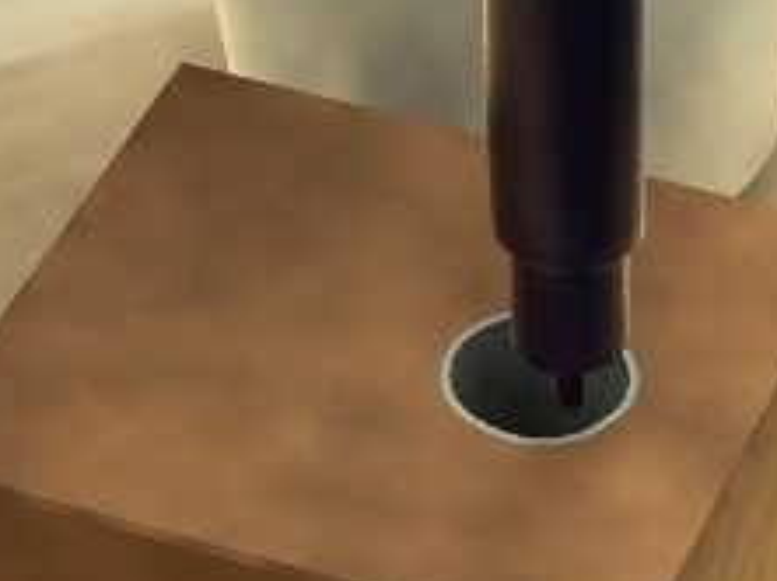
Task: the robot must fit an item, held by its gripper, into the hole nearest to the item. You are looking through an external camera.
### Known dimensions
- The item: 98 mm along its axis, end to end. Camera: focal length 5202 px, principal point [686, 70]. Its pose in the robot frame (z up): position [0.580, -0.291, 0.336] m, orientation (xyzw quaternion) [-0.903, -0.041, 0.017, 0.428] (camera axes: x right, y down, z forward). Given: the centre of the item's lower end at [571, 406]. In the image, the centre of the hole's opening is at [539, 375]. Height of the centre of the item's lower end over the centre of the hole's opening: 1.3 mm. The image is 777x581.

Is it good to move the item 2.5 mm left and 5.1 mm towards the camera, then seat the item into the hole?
No. That move goes the wrong way. Shift the item 2.5 mm left and 5.1 mm away from the camera. Then push it straight in.
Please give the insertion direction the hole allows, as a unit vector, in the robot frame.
[0.00, 0.00, -1.00]
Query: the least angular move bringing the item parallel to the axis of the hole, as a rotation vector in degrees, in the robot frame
[1, 1, 0]
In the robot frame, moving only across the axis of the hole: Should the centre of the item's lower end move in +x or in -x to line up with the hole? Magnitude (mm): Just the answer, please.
3.1 mm -x
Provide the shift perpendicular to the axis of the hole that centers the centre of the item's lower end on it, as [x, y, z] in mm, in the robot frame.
[-3.1, 4.7, 0.0]
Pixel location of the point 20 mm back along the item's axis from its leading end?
[566, 215]
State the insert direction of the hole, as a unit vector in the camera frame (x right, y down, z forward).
[0.00, 0.77, 0.63]
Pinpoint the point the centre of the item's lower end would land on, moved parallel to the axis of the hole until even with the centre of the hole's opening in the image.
[571, 418]
